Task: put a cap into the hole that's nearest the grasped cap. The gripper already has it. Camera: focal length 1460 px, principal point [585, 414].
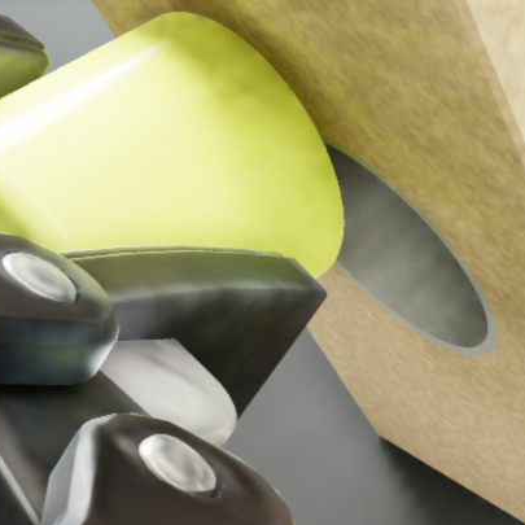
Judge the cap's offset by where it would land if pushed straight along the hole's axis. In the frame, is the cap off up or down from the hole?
up
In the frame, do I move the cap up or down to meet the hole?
down
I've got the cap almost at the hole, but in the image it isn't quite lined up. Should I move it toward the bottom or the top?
bottom
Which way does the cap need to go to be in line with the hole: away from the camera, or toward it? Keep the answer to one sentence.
It needs to go away from the camera.
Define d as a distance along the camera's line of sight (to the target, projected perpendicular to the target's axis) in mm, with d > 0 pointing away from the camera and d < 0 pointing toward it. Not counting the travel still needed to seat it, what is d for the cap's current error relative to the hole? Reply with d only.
-5.4
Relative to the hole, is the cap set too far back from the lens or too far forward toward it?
Too far forward toward the lens, 5.4 mm.
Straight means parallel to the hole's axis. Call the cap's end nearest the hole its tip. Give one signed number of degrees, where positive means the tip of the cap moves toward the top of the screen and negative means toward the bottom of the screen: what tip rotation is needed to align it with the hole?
9
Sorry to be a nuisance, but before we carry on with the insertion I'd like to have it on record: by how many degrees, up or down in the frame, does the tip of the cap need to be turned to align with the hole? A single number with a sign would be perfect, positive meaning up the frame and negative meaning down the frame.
+9°
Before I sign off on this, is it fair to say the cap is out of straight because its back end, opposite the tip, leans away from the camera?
No
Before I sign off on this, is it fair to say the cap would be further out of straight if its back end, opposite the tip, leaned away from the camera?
No
